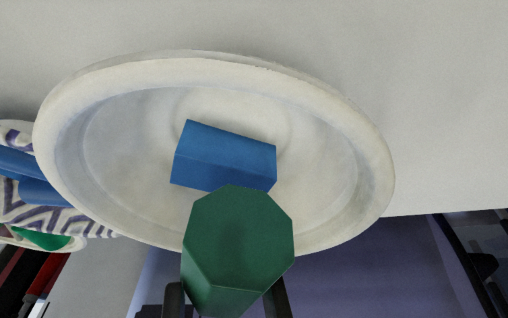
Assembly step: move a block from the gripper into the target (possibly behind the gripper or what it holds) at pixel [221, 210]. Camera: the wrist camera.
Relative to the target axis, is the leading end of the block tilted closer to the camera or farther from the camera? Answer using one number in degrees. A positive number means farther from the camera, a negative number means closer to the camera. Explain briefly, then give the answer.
If it were straight, the block would be seen about 63° from end-on
It's seen about 58° from end-on
Its tail end leans 63 - 58 = 5° closer to the camera, so its leading end points farther from the camera
Answer: 5
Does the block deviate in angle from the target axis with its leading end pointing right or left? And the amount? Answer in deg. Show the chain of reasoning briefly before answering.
Leading end at (237, 212)
30 mm back along its center line: (229, 280)
If it were straight, that would be at (229, 282)
The difference has a component of 0.9 px left
At about 2.61 px/mm, that's 0.9 / 2.61 = 0.3 mm
Its tail end leans asin(0.3 / 30) = 1° that way, so its leading end points right
Answer: 1° right
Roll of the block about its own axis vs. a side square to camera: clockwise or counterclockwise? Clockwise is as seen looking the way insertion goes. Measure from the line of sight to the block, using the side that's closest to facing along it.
clockwise
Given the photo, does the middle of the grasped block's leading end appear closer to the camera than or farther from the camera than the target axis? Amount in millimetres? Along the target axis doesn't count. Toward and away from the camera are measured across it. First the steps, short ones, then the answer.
Leading end at (237, 212), target at (221, 210)
Gap along the axis ≈ 3.2 mm
Pushed straight in, it lands at (237, 206)
Its miss has a component of 6.5 px closer to the camera
Scale that way ≈ 0.99 px/mm
Offset = 6.5 / 0.99 = 6.6 mm
Answer: 6.6 mm closer
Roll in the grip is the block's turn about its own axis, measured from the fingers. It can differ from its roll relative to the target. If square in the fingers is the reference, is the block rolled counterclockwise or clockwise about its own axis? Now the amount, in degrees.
7° clockwise
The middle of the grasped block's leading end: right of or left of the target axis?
right
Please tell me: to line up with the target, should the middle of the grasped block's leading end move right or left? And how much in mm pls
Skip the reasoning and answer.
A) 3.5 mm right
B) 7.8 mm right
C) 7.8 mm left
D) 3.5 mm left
C
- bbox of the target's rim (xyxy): [58, 86, 376, 257]
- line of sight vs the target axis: 63°
